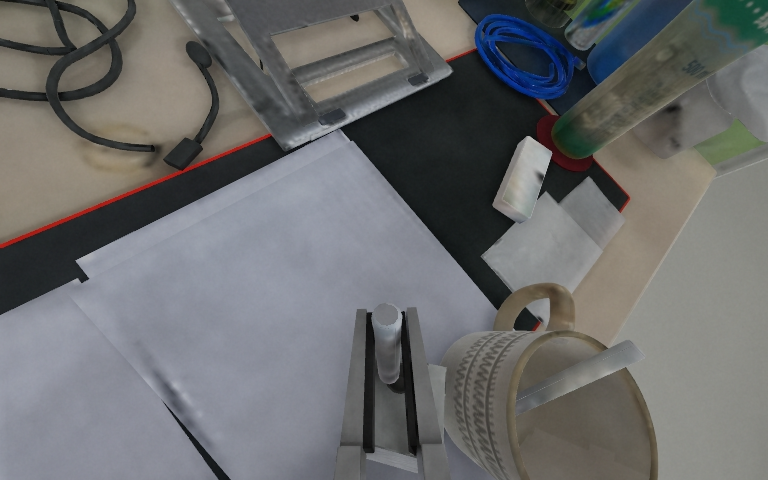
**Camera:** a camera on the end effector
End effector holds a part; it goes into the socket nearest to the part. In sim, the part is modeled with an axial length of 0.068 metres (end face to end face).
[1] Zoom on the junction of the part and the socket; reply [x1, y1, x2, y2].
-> [340, 310, 440, 410]
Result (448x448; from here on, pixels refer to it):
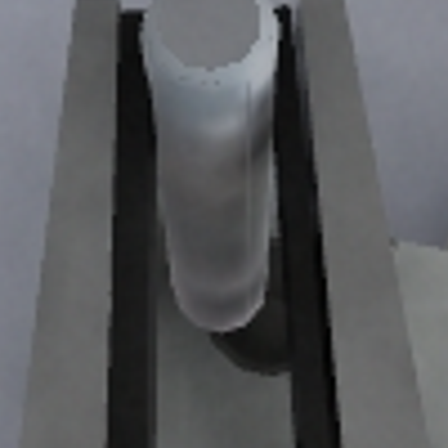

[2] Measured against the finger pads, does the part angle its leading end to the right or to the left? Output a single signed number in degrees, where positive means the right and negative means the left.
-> 0

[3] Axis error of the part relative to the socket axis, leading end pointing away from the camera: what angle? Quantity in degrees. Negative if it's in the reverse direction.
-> 5

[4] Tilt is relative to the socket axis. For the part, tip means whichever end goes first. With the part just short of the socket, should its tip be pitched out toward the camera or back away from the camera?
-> Out toward the camera

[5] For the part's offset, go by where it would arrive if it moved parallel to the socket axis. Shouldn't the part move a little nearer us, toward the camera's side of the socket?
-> Yes

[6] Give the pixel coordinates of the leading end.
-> [219, 284]

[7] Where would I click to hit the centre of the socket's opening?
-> [267, 302]

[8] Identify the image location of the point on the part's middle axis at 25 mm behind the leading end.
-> [216, 209]

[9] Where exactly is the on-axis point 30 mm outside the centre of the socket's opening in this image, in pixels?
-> [273, 190]

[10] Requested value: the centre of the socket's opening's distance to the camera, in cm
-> 16.7 cm

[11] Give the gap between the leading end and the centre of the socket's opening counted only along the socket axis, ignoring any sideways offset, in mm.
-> 1.7

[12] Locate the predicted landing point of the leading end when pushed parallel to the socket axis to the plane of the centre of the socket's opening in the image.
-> [219, 289]
